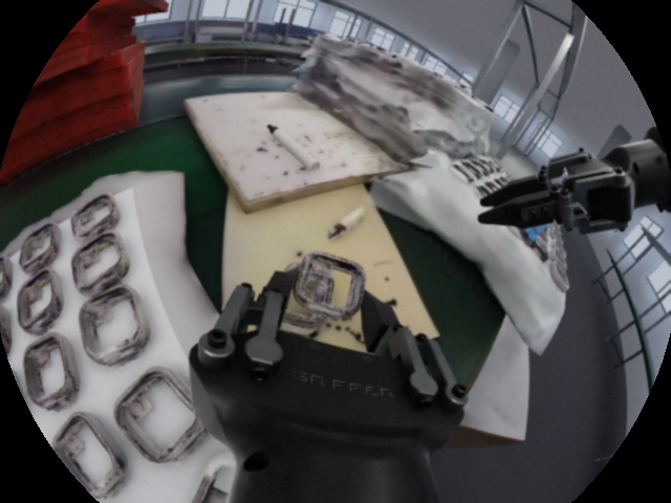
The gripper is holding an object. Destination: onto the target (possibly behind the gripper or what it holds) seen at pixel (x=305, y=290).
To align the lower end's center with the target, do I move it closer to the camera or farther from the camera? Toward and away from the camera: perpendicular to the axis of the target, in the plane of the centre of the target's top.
Closer

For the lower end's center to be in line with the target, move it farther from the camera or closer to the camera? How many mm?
6 mm closer

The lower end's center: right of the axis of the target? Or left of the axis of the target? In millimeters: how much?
14 mm right

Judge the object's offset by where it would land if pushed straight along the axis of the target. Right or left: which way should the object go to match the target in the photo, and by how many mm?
Left, 14 mm

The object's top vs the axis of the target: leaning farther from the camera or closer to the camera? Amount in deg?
11 degrees closer
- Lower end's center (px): [328, 286]
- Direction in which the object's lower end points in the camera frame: [-0.25, 0.47, 0.85]
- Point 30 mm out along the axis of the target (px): [315, 268]
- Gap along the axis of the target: 9 mm
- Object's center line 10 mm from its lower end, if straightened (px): [332, 279]
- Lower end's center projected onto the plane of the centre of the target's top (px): [325, 292]
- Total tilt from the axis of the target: 11 degrees
